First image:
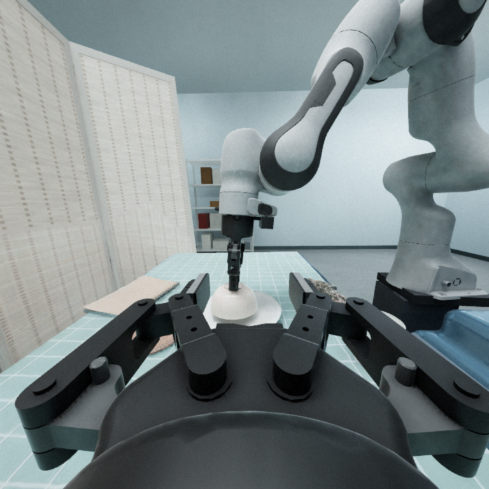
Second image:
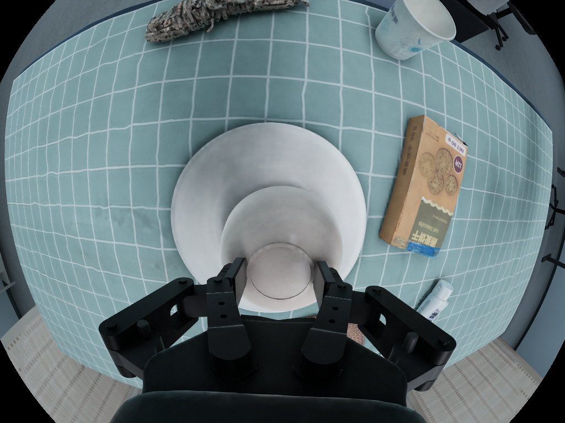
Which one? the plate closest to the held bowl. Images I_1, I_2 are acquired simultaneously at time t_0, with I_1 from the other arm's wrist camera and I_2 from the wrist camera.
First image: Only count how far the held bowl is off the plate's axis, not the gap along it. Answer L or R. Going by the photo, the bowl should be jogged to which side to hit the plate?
R
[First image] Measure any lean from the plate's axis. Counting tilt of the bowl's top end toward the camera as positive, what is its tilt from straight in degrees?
-4.8°
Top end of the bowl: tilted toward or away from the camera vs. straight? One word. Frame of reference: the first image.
away
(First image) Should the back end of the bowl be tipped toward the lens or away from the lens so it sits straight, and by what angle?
Toward the lens, 4.8°
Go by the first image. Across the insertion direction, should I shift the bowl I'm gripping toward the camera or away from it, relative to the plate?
I should shift it away from the camera.
